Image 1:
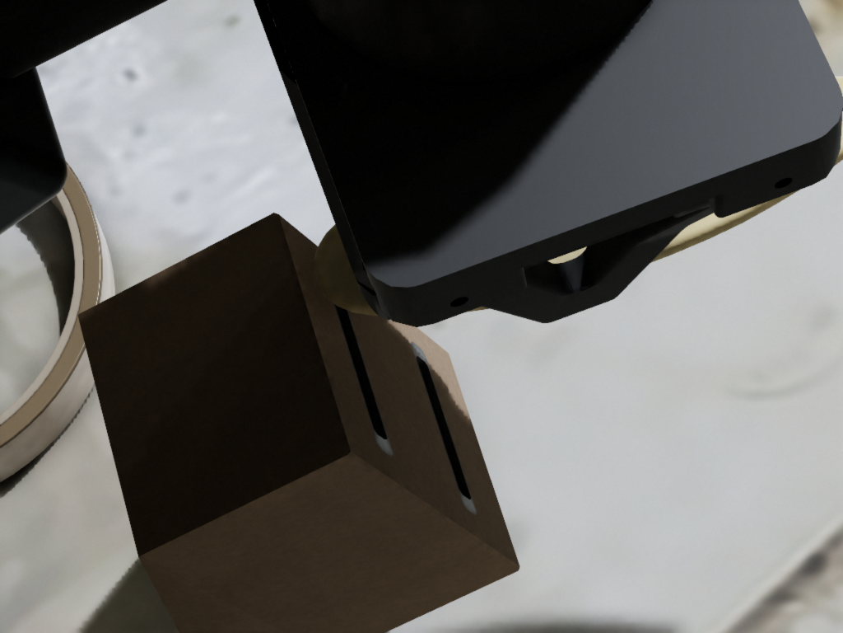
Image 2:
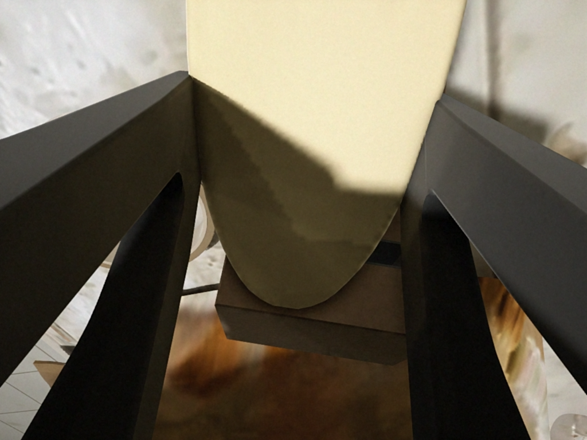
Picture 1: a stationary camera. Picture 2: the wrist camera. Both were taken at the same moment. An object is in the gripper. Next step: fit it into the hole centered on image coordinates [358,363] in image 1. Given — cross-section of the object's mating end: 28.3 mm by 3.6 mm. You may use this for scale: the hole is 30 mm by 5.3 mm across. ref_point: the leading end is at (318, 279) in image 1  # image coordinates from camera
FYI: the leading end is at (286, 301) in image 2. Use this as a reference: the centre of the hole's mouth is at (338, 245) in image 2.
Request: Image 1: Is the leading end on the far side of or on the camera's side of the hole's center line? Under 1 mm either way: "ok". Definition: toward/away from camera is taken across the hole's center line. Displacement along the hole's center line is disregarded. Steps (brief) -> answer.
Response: Image 1: leading end at (318, 279), hole at (358, 363)
Image 2: leading end at (286, 301), hole at (338, 245)
Let g be the gap along the axis, d the offset away from image 1's camera, and s the offset downward in image 1
s ≈ -15.9 mm
In image 1 it looks 0.1 mm out along the axis: 0.96 g + 0.28 d + 0.01 s = 0.1
In image 2 it looks -5.1 mm across the axis (right is positive): -0.72 d + 0.69 s = -5.1
Solving: g = 2.6 mm, d = -8.2 mm
Final answer: Camera's side

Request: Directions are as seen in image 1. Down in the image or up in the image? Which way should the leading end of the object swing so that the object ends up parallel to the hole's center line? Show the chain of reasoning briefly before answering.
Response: Leading end at (318, 279)
10 mm back along its center line: (374, 261)
If it were straight, that would be at (368, 253)
The difference has a component of 9.1 px down in the image
At about 5.92 px/mm, that's 9.1 / 5.92 = 1.5 mm
Its back end leans asin(1.5 / 10) = 9° that way, so its leading end points up in the image
Final answer: Down

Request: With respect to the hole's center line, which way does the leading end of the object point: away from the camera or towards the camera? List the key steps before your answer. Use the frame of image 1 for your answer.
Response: If it were straight, the object would be seen about 74° from end-on
It's seen about 93° from end-on
Its back end leans 93 - 74 = 19° away from the camera, so its leading end points towards the camera
Final answer: Towards
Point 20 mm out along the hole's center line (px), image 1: (458, 313)
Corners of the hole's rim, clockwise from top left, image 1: (329, 285), (342, 296), (388, 442), (374, 432)
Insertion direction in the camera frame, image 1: [-0.87, 0.43, 0.25]
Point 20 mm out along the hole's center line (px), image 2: (354, 206)
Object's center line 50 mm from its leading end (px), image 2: (314, 74)
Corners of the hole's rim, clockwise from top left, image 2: (273, 223), (405, 245), (404, 267), (269, 245)
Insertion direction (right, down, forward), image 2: [-0.07, 0.41, 0.91]
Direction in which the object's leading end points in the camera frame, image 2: [-0.08, 0.71, 0.70]
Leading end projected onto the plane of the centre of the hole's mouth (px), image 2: (285, 305)
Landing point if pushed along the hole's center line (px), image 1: (304, 286)
